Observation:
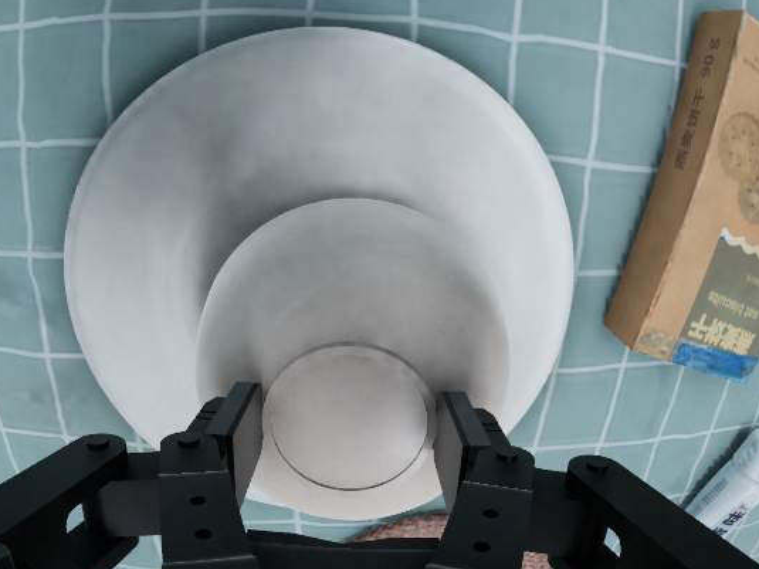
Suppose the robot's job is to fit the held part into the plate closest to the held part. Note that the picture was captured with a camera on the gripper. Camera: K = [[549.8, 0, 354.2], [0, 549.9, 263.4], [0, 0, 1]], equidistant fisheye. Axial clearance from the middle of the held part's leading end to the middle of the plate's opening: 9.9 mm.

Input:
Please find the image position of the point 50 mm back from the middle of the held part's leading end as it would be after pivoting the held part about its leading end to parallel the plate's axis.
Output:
[363, 432]
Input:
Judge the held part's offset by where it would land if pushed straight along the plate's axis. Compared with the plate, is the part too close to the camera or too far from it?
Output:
Too far
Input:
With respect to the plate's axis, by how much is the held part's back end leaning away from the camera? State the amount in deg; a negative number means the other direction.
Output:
-7
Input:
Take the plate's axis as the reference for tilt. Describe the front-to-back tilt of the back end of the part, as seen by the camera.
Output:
Leaning toward the camera
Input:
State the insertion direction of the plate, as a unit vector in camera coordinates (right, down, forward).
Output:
[-0.06, -0.31, 0.95]
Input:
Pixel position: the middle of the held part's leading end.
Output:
[352, 354]
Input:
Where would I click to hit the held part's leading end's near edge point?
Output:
[343, 198]
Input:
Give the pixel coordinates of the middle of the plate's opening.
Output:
[321, 305]
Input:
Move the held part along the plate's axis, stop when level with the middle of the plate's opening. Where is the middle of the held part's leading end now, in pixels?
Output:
[351, 342]
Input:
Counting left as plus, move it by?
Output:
10.3 mm
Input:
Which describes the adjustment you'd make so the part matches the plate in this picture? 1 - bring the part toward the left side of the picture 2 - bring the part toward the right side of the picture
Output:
1
